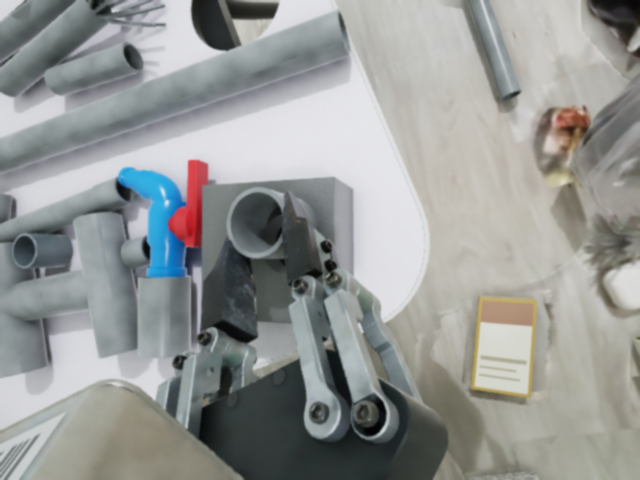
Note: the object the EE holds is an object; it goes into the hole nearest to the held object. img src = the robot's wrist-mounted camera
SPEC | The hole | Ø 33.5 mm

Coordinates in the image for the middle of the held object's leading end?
[289, 228]

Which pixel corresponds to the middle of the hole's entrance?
[288, 244]

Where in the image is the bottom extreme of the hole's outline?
[285, 274]

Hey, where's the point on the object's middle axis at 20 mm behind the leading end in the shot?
[270, 225]

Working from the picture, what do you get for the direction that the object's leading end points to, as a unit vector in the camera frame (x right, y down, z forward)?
[0.39, 0.05, 0.92]

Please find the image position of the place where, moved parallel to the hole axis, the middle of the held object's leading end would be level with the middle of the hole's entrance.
[291, 228]

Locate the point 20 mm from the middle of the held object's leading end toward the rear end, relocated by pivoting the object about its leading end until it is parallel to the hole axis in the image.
[273, 225]

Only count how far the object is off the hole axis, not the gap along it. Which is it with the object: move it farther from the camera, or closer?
Move it farther from the camera, 1.0 mm.

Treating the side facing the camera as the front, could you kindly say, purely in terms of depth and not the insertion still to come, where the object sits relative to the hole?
In front of it

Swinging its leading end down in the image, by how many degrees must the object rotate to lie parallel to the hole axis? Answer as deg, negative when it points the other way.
-1

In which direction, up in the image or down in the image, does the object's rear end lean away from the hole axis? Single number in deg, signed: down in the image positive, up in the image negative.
-1

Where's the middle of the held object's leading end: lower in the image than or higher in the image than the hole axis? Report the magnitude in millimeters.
8.7 mm higher

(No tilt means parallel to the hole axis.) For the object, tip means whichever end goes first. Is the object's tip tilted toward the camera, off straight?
Yes.
